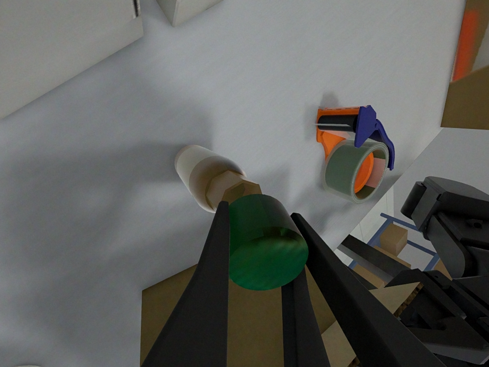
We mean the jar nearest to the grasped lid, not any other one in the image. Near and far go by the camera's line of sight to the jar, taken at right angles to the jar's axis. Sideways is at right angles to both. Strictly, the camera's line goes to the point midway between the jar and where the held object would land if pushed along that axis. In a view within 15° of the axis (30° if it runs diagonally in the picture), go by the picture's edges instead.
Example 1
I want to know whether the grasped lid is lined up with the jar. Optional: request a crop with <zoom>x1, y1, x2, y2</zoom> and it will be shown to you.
<zoom>200, 140, 320, 260</zoom>
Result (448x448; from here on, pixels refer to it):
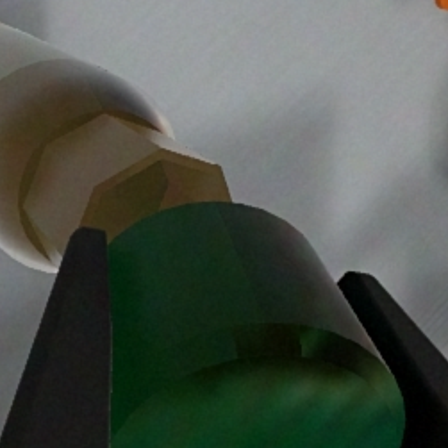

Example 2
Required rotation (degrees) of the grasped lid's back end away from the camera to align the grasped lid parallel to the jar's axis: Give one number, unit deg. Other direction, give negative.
10

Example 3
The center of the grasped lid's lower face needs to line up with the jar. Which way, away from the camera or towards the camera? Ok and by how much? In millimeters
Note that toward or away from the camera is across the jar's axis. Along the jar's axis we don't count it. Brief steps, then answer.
Leading end at (205, 309), jar at (159, 242)
Gap along the axis ≈ 11.0 mm
Pushed straight on, it lands at (163, 269)
Its miss has a component of 21.8 px away from the camera
Scale that way ≈ 5.56 px/mm
Offset = 21.8 / 5.56 = 3.9 mm
Final answer: Towards, 3.9 mm

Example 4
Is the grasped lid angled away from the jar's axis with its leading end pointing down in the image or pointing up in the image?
Up
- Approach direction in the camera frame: [-0.48, -0.31, 0.82]
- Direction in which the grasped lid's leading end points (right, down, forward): [-0.12, -0.44, 0.89]
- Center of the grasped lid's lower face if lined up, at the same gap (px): (201, 279)
